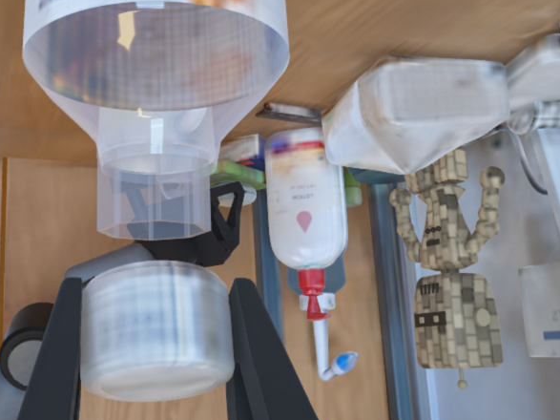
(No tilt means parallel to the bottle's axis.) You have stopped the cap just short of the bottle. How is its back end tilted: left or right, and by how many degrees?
Right, 2°
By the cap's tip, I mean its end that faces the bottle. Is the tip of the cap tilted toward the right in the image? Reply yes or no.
no
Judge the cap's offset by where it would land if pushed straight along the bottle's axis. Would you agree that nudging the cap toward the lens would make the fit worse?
Yes
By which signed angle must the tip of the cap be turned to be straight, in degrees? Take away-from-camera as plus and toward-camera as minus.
-17°
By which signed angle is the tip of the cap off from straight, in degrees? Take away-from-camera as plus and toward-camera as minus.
+17°
